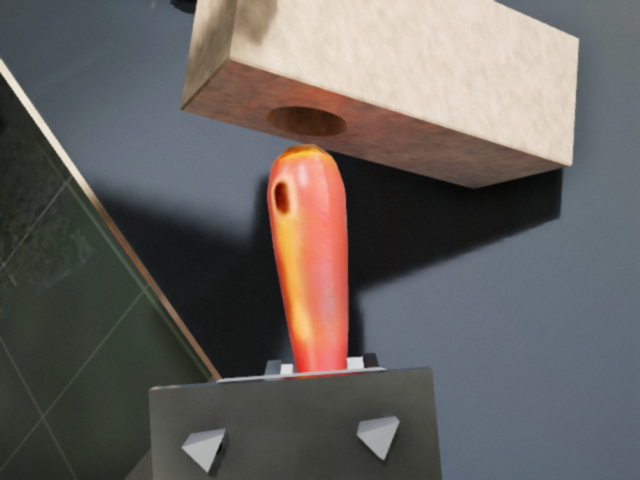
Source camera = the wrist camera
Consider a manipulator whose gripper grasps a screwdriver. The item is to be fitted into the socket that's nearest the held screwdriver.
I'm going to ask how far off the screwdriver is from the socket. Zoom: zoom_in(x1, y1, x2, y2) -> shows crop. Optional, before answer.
zoom_in(90, 60, 460, 430)
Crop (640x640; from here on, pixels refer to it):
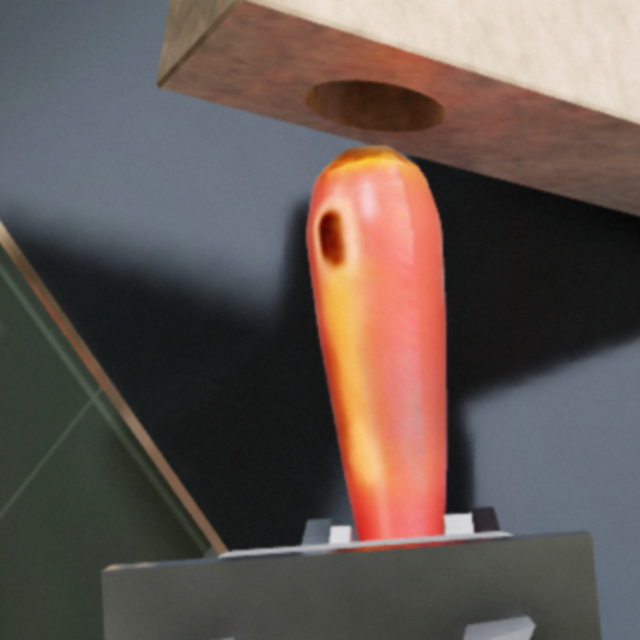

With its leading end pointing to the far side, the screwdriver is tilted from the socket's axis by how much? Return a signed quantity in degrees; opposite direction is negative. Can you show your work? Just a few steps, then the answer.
If it were straight, the screwdriver would be seen about 73° from end-on
It's seen about 80° from end-on
Its back end leans 80 - 73 = 7° to the far side, so its leading end points to the near side
So: -7

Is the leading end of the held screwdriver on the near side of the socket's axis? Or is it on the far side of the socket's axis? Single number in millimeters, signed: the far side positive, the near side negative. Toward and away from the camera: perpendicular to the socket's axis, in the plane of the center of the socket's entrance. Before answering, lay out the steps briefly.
Leading end at (366, 150), socket at (374, 107)
Gap along the axis ≈ 6.7 mm
Pushed straight in, it lands at (371, 108)
Its miss has a component of 1.5 px to the far side
Scale that way ≈ 2.17 px/mm
Offset = 1.5 / 2.17 = 0.7 mm
So: 0.7

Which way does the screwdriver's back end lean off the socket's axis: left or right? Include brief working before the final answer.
Leading end at (366, 150)
50 mm back along its center line: (396, 474)
If it were straight, that would be at (325, 476)
The difference has a component of 70.6 px right
At about 6.66 px/mm, that's 70.6 / 6.66 = 10.6 mm
Its back end leans asin(10.6 / 50) = 12° that way, so its leading end points left
So: right

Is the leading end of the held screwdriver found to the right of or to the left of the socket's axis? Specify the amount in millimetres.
left, 0.5 mm

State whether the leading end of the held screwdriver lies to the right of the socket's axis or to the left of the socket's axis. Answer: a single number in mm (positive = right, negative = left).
-0.5

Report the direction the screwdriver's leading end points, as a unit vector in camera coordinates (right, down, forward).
[-0.09, -1.00, 0.03]

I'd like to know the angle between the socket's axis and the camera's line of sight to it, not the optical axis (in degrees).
71°

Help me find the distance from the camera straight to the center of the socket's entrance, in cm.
17.0 cm
